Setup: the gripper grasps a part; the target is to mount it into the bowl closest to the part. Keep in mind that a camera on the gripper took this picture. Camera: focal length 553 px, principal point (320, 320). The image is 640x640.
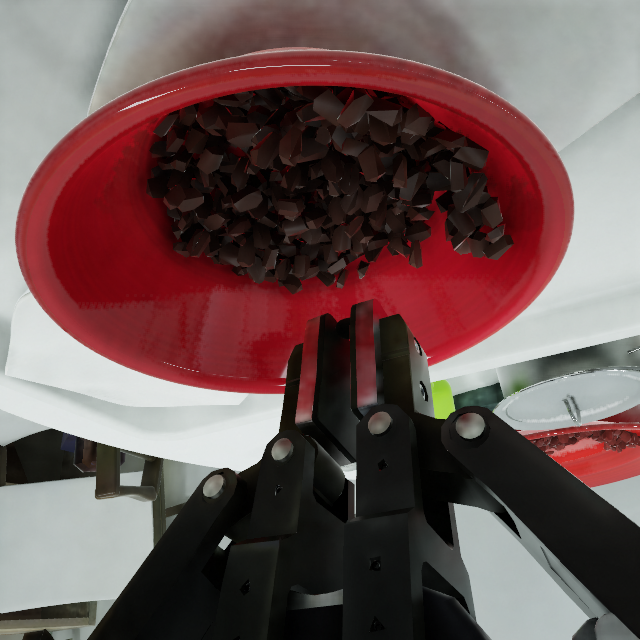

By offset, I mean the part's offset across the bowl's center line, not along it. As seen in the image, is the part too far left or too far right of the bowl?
Too far right
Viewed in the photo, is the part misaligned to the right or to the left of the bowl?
Right
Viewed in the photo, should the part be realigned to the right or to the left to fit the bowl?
Left
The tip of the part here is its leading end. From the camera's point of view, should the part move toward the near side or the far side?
Toward the far side.
